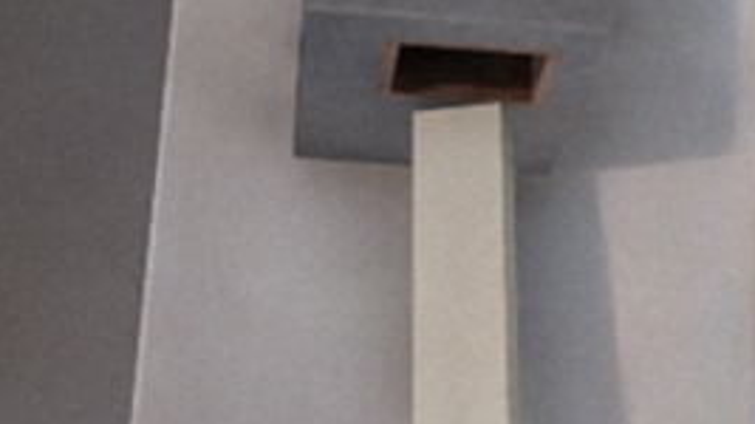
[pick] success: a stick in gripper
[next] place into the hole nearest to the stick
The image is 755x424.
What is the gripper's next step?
Tilt the stick's rear end 2.7° left and 14.0° to the far side, pivoting on its leading end. Turn it 15.9° clockwise, as seen from its rear end. Shift the stick 5.1 mm to the near side. Then push it straight in.
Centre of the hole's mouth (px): [467, 74]
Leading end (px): [463, 128]
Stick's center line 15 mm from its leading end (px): [465, 270]
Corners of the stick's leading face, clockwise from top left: [413, 112], [500, 102], [512, 144], [428, 153]
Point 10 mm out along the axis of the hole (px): [462, 180]
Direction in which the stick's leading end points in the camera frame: [-0.03, -0.90, 0.44]
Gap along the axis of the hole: 3.3 mm
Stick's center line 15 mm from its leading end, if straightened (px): [456, 286]
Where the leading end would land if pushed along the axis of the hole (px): [465, 94]
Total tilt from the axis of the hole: 14.3°
